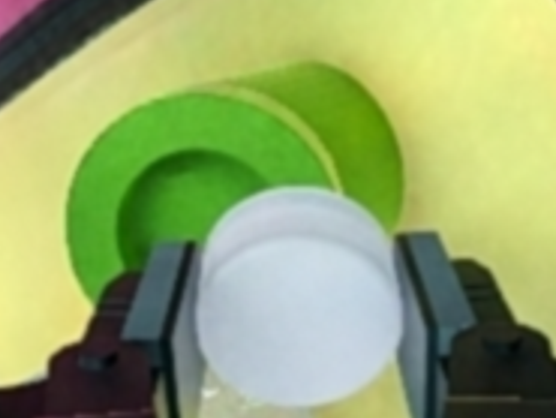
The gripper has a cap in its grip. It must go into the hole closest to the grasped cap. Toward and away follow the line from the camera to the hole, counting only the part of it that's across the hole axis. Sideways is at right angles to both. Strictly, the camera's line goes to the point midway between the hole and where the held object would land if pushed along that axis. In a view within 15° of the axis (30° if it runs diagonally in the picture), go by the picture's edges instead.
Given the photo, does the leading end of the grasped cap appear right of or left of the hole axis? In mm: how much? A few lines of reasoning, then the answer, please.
Leading end at (297, 271), hole at (200, 234)
Gap along the axis ≈ 25.3 mm
Pushed straight in, it lands at (305, 234)
Its miss has a component of 96.5 px right
Scale that way ≈ 5.24 px/mm
Offset = 96.5 / 5.24 = 18.4 mm
Answer: 18.4 mm right
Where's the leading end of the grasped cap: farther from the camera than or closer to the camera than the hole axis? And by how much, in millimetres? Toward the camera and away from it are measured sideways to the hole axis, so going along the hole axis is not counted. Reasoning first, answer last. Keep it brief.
Leading end at (297, 271), hole at (200, 234)
Gap along the axis ≈ 25.3 mm
Pushed straight in, it lands at (305, 234)
Its miss has a component of 42.8 px closer to the camera
Scale that way ≈ 5.03 px/mm
Offset = 42.8 / 5.03 = 8.5 mm
Answer: 8.5 mm closer
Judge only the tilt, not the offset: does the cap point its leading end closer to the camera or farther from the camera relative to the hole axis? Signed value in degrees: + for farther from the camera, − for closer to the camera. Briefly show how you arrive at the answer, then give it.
Leading end at (297, 271)
10 mm back along its center line: (298, 304)
If it were straight, that would be at (293, 289)
The difference has a component of 12.7 px farther from the camera
At about 6.07 px/mm, that's 12.7 / 6.07 = 2.1 mm
Its rear end leans asin(2.1 / 10) = 12° that way, so its leading end points closer to the camera
Answer: -12
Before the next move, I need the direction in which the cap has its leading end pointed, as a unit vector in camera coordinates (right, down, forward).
[-0.05, -0.34, 0.94]
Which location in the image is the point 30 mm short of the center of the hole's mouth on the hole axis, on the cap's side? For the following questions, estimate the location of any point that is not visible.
(171, 279)
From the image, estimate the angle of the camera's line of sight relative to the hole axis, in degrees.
17
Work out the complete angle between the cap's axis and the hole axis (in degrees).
16
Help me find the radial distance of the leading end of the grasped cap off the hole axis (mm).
20.3
